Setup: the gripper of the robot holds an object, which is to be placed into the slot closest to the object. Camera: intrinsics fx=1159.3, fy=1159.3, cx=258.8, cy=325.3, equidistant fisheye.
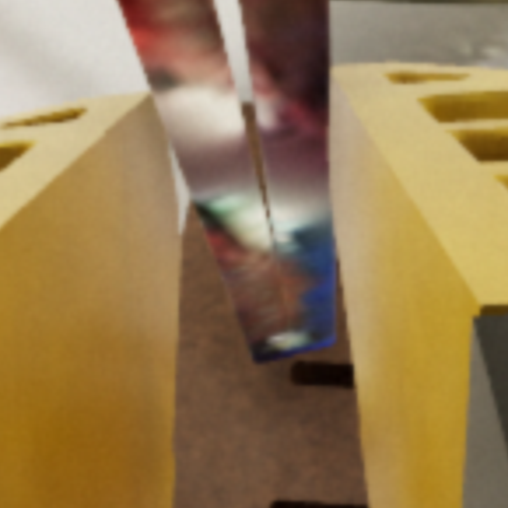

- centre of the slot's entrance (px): [339, 375]
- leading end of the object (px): [293, 344]
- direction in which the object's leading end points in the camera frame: [0.08, 0.31, 0.95]
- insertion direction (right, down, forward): [0.09, 0.61, 0.79]
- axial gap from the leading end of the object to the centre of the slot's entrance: 0.005 m
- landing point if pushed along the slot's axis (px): [295, 365]
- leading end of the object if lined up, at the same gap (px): [338, 353]
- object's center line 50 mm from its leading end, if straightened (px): [254, 33]
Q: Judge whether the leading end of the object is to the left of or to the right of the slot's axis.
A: left
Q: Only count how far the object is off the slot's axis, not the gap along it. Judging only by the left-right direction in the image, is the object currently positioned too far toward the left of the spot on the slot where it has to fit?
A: Yes
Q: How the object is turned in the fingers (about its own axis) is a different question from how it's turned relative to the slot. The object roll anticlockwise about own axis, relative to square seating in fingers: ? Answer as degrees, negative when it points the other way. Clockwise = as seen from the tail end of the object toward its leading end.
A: 10
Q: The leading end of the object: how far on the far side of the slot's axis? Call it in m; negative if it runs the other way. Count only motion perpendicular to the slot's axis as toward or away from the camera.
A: 0.002
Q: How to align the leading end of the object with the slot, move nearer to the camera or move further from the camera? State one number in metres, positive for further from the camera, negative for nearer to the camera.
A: -0.002
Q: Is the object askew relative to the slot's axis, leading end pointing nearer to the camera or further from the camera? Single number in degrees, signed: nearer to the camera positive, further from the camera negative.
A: -19
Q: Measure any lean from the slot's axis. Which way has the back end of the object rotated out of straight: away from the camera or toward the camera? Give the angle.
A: Toward the camera, 19°
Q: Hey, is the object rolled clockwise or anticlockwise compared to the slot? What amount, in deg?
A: anticlockwise, 19 deg
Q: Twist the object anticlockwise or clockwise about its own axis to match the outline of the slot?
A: clockwise
